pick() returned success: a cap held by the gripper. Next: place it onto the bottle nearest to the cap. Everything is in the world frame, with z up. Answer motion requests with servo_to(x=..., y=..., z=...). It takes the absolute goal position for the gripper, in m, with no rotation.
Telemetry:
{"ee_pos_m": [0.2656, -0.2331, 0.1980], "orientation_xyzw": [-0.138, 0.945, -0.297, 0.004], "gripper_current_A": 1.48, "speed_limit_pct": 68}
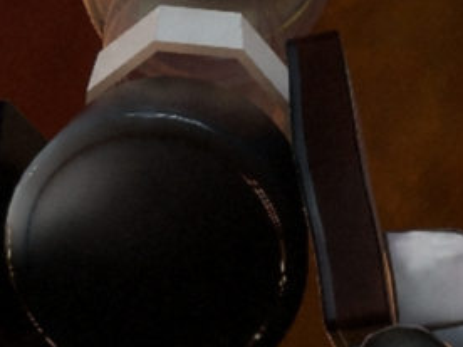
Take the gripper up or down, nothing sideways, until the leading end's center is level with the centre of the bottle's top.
servo_to(x=0.2656, y=-0.2331, z=0.1933)
